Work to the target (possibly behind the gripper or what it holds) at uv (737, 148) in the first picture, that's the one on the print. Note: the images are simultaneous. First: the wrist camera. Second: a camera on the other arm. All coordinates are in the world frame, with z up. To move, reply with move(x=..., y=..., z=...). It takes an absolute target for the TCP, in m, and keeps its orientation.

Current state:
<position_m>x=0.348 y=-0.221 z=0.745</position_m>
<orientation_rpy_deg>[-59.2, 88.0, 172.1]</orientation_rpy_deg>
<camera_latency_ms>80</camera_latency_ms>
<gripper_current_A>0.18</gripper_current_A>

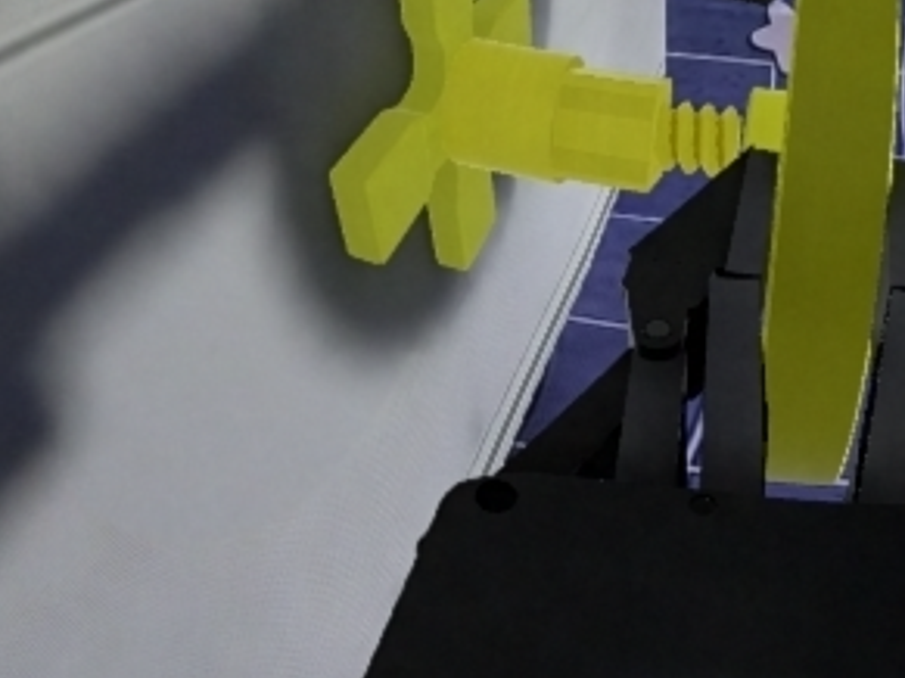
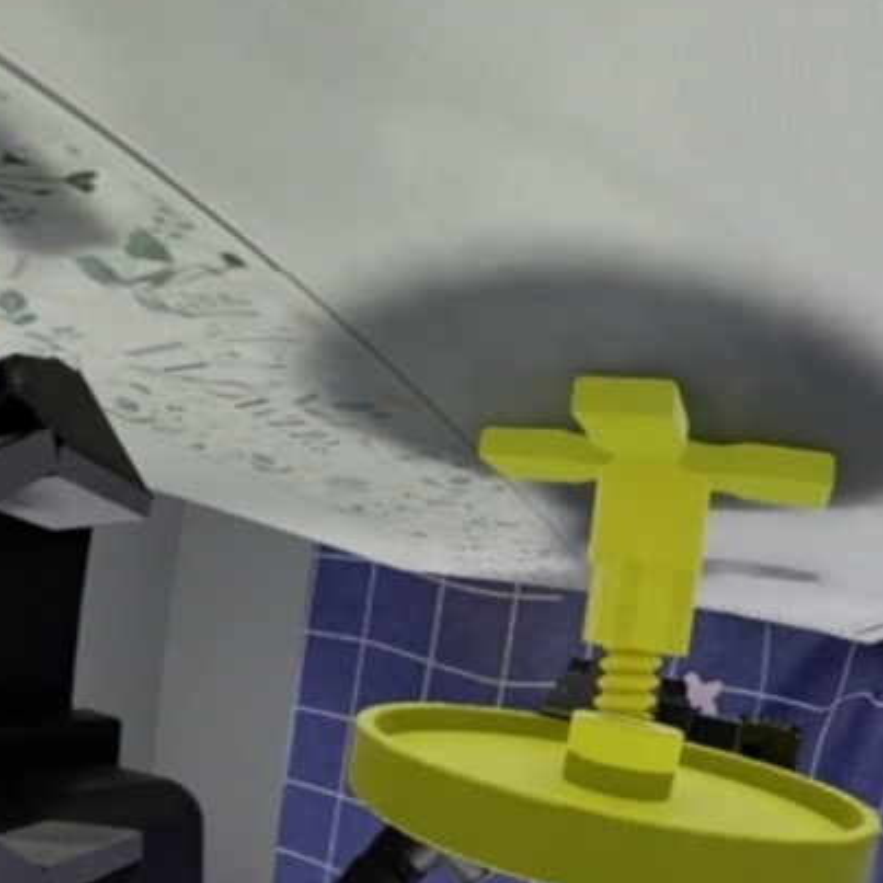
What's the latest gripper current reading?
0.18 A
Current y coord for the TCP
-0.221 m
